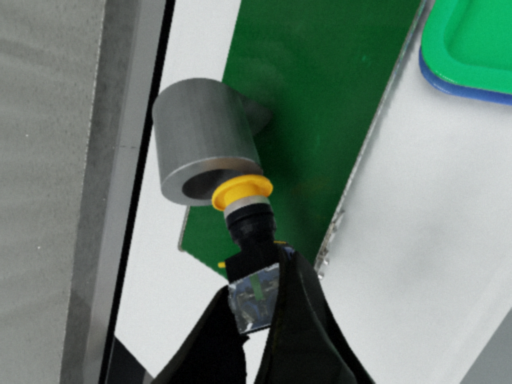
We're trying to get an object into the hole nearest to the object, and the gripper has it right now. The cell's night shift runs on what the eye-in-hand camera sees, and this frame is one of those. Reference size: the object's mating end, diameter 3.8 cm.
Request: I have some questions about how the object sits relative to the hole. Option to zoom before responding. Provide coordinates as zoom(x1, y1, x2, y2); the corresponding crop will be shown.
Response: zoom(110, 100, 340, 330)
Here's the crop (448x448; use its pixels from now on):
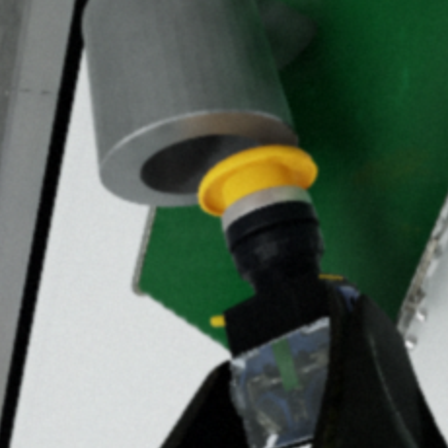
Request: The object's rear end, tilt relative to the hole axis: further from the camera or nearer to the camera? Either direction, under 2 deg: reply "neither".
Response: nearer
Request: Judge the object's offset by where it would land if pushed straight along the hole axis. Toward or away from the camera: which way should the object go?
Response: Toward the camera
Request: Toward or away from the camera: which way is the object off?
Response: Away from the camera
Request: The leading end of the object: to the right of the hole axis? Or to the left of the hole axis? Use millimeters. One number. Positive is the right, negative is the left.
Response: 14.9
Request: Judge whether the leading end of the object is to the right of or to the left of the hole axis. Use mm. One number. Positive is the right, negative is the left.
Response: 14.9
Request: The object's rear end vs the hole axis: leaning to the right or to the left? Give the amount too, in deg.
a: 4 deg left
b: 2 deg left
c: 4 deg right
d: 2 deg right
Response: d
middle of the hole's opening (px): (204, 167)
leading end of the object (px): (255, 173)
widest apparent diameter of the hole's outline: 127 px
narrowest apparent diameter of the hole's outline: 56 px
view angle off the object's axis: 61 deg
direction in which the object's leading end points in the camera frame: [-0.29, -0.85, 0.45]
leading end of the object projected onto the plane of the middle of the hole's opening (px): (251, 161)
